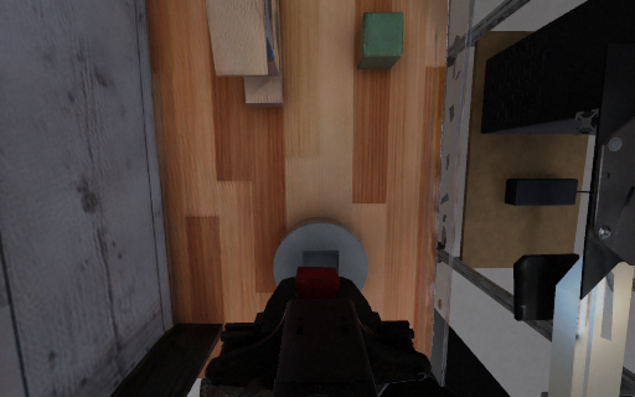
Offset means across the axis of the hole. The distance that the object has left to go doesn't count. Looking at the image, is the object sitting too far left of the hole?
Yes

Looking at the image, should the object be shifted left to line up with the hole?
No

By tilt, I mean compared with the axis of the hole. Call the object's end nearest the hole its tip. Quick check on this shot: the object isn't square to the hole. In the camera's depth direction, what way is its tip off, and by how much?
Away from the camera, 8°

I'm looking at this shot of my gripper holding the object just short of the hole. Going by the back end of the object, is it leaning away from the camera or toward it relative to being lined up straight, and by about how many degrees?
Toward the camera, 8°

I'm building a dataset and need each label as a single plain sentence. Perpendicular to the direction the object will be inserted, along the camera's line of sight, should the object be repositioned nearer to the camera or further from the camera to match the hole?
It should be repositioned nearer to the camera.
